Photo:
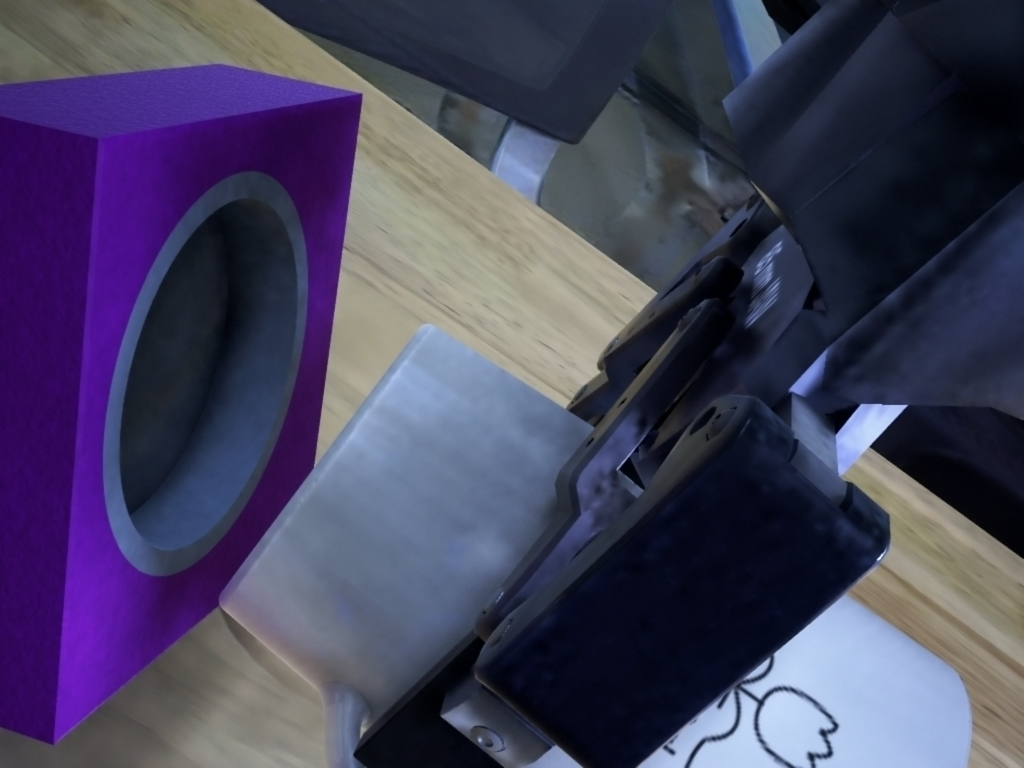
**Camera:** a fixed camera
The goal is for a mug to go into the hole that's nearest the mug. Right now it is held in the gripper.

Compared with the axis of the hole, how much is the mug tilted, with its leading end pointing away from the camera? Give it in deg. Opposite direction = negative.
-19
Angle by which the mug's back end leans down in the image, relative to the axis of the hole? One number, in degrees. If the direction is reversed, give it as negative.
21
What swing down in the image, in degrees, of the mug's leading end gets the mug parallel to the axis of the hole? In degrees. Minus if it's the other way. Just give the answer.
21
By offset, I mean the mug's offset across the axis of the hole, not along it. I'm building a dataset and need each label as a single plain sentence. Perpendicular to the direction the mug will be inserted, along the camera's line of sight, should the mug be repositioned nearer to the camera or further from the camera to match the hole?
It should be repositioned further from the camera.
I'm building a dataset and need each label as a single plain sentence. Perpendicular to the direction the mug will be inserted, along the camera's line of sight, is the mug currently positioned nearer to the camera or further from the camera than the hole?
It is positioned nearer to the camera.
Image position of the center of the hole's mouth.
x=218, y=375
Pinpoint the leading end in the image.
x=321, y=458
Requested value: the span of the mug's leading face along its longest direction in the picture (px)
351
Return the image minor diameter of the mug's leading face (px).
3
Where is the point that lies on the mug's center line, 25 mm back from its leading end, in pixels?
x=423, y=533
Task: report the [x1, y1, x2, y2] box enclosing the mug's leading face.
[214, 320, 424, 601]
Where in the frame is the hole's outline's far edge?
x=282, y=396
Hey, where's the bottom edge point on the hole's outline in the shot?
x=168, y=550
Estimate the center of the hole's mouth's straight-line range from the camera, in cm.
29.3 cm
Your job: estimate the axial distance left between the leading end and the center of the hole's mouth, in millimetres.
26.7
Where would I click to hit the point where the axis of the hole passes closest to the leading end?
x=339, y=407
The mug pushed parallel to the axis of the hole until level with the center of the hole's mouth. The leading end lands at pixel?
x=199, y=425
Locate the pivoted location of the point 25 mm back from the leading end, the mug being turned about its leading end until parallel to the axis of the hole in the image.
x=440, y=491
